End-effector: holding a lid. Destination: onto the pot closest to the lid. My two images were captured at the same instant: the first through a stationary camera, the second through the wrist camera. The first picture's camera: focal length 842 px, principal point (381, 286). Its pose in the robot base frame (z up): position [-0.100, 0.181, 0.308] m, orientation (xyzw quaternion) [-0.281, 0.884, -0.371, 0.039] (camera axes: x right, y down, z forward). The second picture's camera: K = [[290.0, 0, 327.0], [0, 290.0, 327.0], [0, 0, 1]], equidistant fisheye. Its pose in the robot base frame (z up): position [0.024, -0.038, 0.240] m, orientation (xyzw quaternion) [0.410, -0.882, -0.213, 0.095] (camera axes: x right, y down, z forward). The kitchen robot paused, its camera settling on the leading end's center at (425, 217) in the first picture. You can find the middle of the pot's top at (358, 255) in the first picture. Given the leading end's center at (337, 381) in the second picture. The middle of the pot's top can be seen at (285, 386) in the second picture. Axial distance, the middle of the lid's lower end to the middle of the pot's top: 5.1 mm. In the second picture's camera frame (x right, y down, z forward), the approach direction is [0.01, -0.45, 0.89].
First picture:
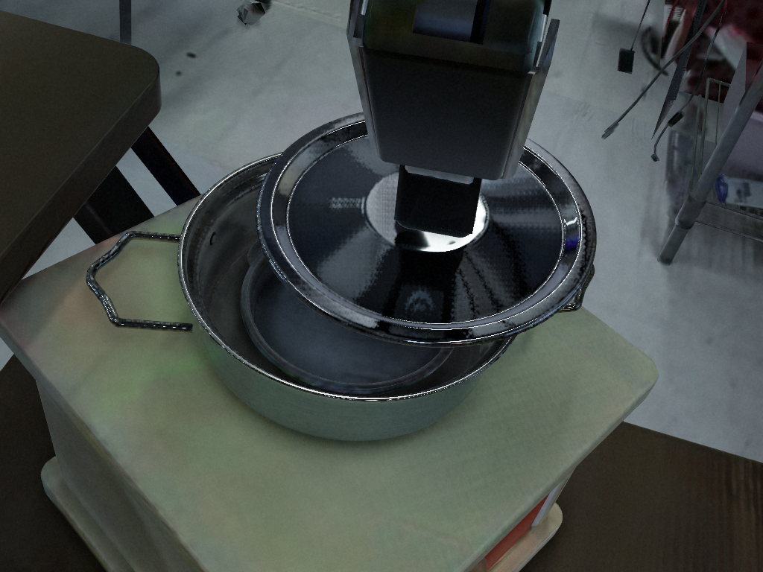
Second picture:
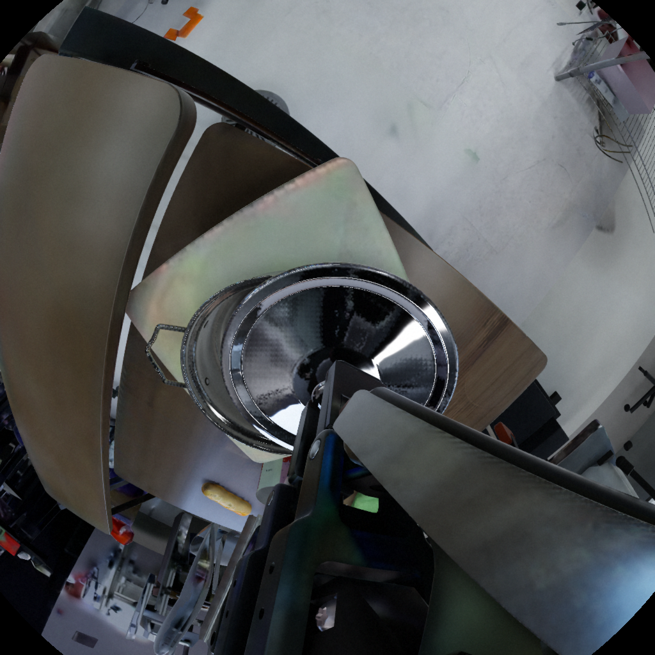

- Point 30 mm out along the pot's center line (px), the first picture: (371, 174)
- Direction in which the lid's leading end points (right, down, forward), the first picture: [-0.06, 0.67, 0.74]
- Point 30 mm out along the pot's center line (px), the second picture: (276, 437)
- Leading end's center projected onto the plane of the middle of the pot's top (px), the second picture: (337, 373)
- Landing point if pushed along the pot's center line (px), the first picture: (422, 230)

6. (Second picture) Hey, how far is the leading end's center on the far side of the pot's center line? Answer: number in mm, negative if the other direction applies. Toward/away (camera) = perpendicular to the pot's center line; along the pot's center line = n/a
-9.3

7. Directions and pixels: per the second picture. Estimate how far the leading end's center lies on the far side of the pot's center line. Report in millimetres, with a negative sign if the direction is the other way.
-9.3

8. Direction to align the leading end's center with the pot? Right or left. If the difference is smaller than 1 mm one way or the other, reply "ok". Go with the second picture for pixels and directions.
Left

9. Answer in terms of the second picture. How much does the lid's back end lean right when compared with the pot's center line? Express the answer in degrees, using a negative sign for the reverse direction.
-5

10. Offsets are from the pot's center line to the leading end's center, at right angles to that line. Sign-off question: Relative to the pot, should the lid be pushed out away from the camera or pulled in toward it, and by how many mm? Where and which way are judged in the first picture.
In toward the camera, 16.2 mm

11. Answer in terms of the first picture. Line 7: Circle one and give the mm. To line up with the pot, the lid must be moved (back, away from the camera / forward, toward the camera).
Forward, toward the camera, 16.2 mm
